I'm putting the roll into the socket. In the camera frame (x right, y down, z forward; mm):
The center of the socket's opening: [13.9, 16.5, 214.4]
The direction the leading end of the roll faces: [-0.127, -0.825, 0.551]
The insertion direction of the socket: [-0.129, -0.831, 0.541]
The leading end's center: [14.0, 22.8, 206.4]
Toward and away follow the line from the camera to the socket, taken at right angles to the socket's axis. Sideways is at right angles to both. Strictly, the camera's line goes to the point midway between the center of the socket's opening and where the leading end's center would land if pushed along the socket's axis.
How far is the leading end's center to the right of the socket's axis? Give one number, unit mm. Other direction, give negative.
-0.7
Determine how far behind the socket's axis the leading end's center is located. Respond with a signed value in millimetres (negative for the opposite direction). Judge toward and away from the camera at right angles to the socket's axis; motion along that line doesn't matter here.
-3.4
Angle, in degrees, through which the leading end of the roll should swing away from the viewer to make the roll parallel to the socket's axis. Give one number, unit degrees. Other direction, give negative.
-1
